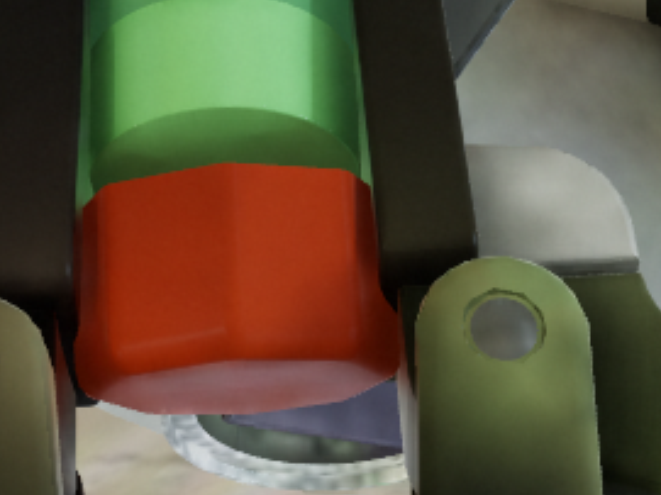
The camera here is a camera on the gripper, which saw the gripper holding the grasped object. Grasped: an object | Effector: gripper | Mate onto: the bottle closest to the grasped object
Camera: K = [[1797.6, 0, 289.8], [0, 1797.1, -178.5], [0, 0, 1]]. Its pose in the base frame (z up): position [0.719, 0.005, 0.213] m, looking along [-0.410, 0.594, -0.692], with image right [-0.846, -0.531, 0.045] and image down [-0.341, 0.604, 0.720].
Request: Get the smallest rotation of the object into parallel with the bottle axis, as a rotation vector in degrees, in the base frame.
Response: [13, 10, 0]
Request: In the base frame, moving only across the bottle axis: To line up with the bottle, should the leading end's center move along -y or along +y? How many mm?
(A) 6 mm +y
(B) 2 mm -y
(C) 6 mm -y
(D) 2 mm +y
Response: D
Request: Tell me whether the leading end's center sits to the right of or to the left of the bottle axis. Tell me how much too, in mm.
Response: 0 mm
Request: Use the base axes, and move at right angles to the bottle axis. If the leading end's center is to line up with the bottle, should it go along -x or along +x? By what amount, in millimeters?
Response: 1 mm -x
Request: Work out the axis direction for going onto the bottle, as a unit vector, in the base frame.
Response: [0.00, 0.00, -1.00]
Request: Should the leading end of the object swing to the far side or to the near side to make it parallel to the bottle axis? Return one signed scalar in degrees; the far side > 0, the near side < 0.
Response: +16
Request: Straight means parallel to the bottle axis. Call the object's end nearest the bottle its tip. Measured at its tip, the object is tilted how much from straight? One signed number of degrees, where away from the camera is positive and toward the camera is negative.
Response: -16°
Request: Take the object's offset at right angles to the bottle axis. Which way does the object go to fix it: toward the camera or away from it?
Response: Away from the camera, 2 mm.
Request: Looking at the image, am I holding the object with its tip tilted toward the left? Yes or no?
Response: Yes
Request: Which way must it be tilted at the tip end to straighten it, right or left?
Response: right
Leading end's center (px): (231, 209)
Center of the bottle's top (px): (224, 185)
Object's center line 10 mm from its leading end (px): (238, 341)
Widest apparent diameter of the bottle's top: 276 px
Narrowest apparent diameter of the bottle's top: 151 px
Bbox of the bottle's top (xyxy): [86, 105, 362, 257]
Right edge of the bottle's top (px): (363, 181)
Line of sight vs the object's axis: 74 deg
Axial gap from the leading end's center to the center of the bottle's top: 4 mm
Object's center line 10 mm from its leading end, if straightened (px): (234, 328)
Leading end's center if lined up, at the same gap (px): (225, 226)
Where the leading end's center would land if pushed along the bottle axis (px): (230, 168)
